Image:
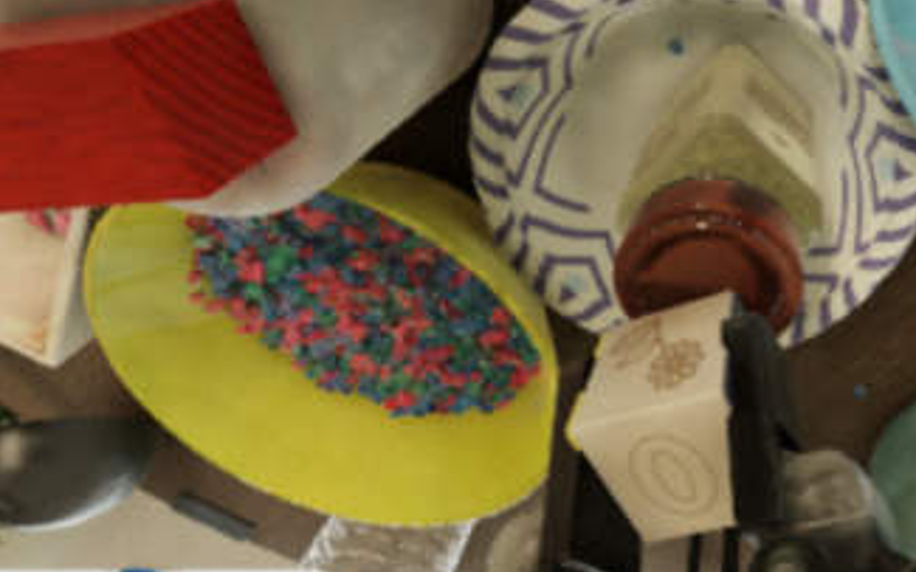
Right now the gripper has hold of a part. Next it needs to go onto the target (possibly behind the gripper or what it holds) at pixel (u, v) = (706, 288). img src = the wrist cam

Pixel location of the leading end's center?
(696, 363)
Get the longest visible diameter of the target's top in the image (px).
193 px
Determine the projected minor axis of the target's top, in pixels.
153 px
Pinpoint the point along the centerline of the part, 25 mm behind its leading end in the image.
(681, 453)
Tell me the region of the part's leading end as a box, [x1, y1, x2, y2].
[602, 286, 787, 429]
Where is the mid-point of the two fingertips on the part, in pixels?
(676, 359)
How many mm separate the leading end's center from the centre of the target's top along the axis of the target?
17.7 mm
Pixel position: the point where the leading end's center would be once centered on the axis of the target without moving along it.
(699, 340)
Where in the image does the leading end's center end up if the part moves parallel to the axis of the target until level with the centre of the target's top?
(703, 310)
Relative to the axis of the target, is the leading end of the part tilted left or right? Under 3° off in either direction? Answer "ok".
ok
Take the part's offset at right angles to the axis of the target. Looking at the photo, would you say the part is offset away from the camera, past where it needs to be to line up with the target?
Yes
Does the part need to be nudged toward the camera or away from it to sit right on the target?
Toward it
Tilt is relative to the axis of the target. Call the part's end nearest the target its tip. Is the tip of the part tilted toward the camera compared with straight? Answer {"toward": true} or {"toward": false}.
{"toward": false}
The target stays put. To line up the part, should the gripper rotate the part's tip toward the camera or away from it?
Rotate the tip 4° toward the camera.
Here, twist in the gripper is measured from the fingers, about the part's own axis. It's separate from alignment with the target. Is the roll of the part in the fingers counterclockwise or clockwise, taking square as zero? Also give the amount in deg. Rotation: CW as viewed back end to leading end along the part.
0°
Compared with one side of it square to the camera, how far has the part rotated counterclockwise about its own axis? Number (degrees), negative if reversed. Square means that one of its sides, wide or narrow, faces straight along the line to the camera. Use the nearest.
31
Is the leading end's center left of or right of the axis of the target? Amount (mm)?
0.0 mm
